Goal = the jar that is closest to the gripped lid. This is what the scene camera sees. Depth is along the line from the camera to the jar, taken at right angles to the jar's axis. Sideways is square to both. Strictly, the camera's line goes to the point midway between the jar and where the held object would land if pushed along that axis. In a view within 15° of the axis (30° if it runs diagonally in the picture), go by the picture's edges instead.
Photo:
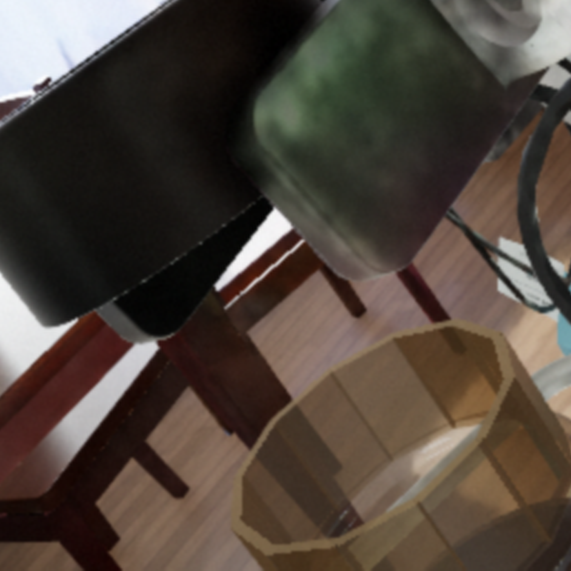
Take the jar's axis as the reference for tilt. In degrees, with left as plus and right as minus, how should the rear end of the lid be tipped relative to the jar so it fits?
-3°
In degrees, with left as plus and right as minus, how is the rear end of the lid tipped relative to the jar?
+3°
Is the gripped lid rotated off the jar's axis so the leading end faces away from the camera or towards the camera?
towards
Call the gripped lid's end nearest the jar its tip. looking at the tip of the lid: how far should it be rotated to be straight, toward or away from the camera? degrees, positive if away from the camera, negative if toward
+10°
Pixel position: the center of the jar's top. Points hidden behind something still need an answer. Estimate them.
(368, 427)
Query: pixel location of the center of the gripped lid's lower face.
(210, 197)
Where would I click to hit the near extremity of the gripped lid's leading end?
(227, 225)
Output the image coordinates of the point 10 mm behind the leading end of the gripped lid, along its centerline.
(154, 124)
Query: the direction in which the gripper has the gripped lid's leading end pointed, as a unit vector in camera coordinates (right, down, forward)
[0.57, 0.80, 0.20]
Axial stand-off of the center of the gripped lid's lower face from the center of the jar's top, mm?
34.3 mm
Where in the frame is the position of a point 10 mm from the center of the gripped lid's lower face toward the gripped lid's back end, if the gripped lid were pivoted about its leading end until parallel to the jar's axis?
(160, 124)
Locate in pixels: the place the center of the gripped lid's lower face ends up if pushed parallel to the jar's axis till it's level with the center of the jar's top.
(369, 427)
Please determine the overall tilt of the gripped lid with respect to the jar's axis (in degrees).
11
